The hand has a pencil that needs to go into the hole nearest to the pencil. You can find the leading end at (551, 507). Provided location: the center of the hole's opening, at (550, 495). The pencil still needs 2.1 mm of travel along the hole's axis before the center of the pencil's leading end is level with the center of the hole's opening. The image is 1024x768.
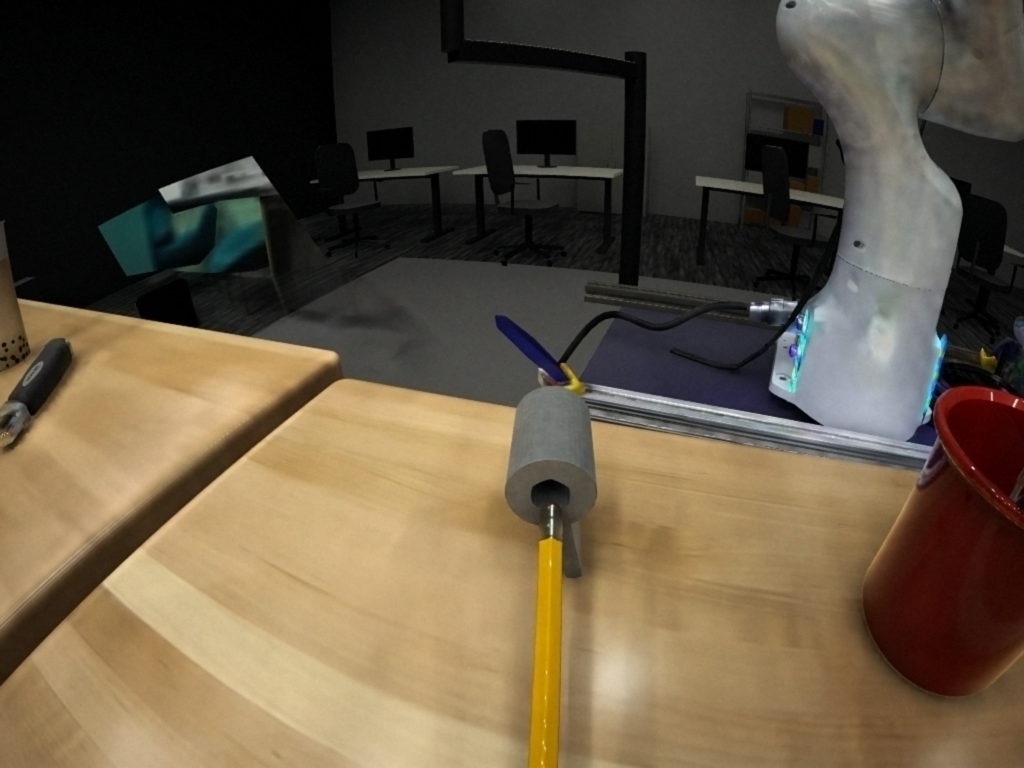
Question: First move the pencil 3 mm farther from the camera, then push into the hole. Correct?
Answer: No. That move goes the wrong way. Swing the pencil's tail end 8° closer to the camera, pivoting on its leading end. Shift the pencil 3 mm closer to the camera. Then guide it straight in.
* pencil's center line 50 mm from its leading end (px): (547, 653)
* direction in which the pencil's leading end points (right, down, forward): [0.07, -0.60, 0.80]
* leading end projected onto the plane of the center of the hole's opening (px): (551, 503)
